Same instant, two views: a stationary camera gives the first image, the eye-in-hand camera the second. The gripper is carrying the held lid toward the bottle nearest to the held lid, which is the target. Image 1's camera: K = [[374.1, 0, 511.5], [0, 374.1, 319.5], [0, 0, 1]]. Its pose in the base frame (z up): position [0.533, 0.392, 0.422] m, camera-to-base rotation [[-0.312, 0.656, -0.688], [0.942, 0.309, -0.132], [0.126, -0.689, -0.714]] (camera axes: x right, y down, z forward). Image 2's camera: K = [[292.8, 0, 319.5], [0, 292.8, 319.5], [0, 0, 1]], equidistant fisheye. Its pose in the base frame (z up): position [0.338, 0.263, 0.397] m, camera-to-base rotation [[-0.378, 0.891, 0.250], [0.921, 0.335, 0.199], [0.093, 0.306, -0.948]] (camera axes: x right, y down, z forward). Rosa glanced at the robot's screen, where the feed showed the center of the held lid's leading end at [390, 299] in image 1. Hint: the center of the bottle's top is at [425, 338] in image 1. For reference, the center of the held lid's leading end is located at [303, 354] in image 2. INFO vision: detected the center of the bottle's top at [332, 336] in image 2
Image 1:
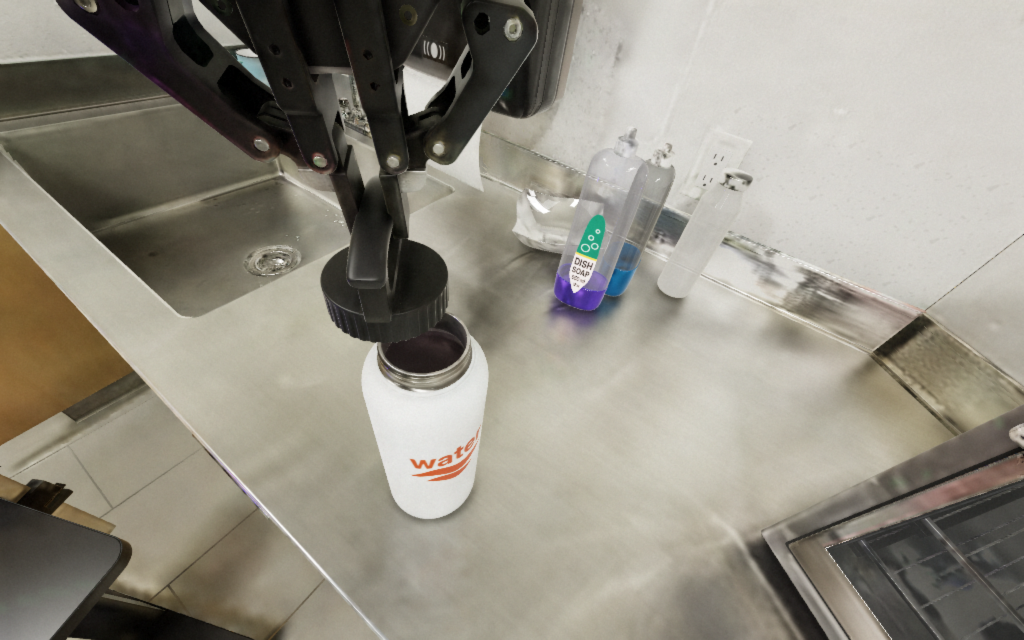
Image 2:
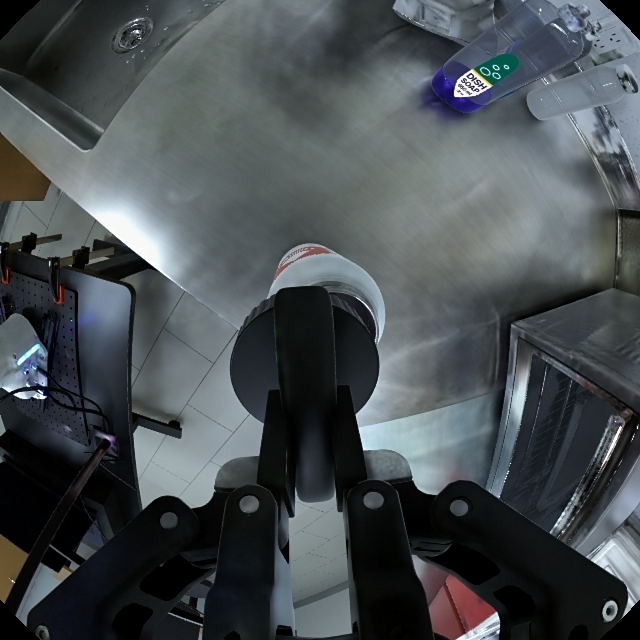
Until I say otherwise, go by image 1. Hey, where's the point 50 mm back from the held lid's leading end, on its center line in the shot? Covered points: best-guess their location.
[379, 227]

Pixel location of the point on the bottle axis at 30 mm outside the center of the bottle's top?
[423, 305]

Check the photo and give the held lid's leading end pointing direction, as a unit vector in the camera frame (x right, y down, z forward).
[-0.12, 0.68, 0.72]

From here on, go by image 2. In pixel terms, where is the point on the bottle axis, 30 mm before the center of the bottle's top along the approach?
[340, 357]

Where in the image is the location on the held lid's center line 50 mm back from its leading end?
[308, 413]

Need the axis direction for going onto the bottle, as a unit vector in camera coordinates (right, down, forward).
[-0.09, -0.31, 0.95]

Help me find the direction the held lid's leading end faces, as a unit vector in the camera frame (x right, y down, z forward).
[-0.09, -0.31, 0.95]

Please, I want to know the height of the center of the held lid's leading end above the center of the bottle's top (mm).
31.3 mm

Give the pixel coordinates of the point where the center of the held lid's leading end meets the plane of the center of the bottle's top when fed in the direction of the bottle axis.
[301, 333]

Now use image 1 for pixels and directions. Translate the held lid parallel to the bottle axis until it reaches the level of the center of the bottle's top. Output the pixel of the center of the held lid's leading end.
[395, 334]

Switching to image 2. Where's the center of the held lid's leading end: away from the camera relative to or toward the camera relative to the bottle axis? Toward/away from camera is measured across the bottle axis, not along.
Toward

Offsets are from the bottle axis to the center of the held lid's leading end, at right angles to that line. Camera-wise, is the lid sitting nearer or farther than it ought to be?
nearer

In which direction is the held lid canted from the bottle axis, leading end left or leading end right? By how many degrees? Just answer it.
0°

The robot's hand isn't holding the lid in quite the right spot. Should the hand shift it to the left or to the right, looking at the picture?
It should shift it to the right.
